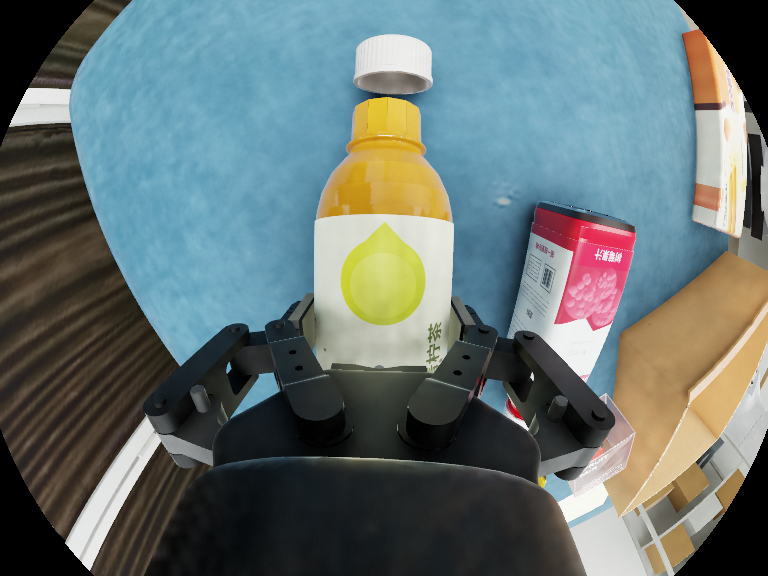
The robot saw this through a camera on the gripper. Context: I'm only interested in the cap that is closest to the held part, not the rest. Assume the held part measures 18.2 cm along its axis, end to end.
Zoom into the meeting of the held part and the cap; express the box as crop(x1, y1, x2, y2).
crop(150, 0, 540, 390)
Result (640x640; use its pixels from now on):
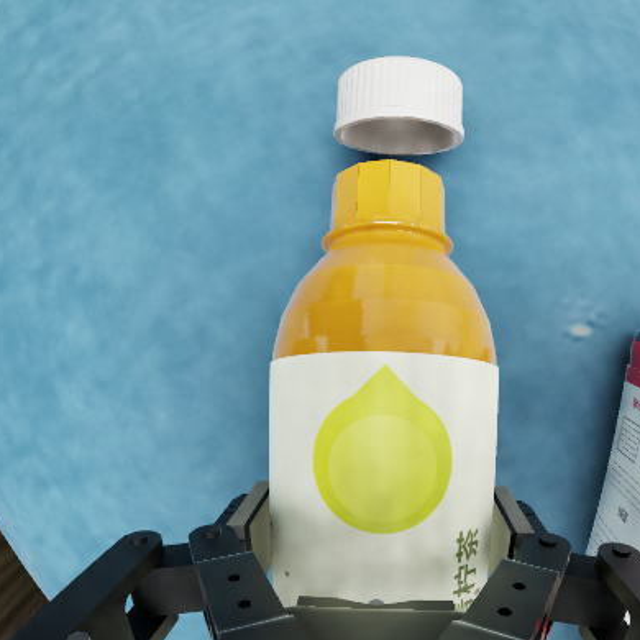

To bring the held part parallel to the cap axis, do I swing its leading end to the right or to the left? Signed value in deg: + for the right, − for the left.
0

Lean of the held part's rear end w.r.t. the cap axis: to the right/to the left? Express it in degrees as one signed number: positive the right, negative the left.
0

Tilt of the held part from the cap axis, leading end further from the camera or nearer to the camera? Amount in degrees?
further, 15°

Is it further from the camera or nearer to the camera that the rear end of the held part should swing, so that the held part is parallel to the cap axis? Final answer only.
further

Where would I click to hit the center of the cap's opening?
[398, 137]

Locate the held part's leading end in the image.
[388, 187]

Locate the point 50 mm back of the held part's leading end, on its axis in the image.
[385, 335]

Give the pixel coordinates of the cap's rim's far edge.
[397, 153]

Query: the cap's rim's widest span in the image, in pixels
115 px

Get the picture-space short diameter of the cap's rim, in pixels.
35 px

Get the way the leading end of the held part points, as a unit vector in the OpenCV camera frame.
[0.02, -0.99, -0.13]

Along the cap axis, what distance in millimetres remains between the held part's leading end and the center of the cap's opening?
17.6 mm

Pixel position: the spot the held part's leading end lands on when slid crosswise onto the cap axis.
[397, 187]

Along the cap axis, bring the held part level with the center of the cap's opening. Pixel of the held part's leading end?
[390, 137]
